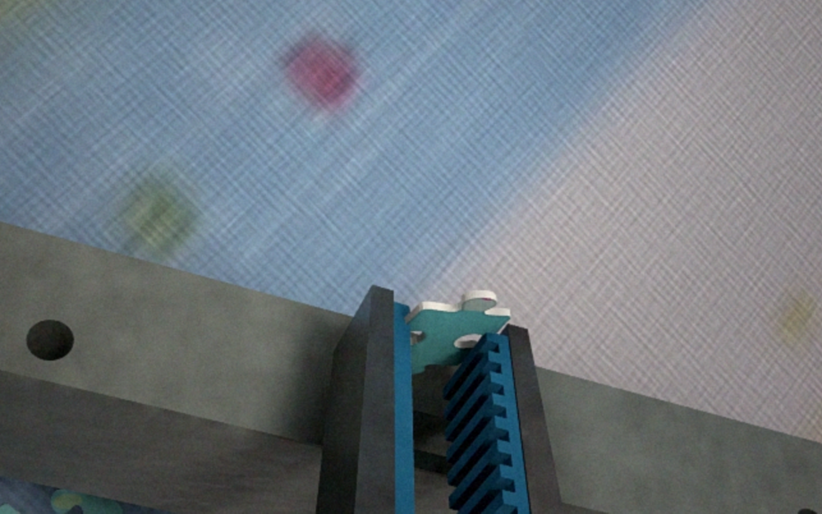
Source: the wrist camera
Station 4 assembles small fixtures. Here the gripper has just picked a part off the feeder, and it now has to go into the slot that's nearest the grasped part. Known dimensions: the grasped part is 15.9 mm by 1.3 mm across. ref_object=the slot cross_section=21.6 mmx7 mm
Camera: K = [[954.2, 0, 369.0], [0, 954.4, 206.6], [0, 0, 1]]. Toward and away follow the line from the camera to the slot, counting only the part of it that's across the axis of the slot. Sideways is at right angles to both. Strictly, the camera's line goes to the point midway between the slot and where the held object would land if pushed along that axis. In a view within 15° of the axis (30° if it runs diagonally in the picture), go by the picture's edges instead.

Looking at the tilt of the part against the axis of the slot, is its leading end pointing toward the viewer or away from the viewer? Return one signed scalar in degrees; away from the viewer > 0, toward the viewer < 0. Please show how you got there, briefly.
If it were straight, the part would be seen about 35° from end-on
It's seen about 33° from end-on
Its rear end leans 35 - 33 = 2° toward the viewer, so its leading end points away from the viewer
So: +2

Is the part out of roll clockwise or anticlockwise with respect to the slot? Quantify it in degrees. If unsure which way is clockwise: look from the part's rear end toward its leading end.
Anticlockwise, 12 deg

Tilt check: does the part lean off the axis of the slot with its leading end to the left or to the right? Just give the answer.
Left

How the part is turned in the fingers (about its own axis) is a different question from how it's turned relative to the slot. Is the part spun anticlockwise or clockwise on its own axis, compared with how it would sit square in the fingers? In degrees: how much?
Anticlockwise, 12 deg

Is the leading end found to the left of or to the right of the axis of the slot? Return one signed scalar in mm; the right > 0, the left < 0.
-15.9

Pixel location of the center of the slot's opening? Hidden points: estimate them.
[468, 442]

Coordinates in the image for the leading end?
[404, 371]

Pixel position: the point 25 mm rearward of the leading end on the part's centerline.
[470, 306]

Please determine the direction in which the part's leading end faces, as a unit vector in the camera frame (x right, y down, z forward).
[-0.36, 0.51, 0.78]

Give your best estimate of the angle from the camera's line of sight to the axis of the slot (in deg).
35 deg

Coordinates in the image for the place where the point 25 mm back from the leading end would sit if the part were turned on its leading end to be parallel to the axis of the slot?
[467, 296]

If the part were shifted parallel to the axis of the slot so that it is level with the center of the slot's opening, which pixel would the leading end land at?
[396, 380]
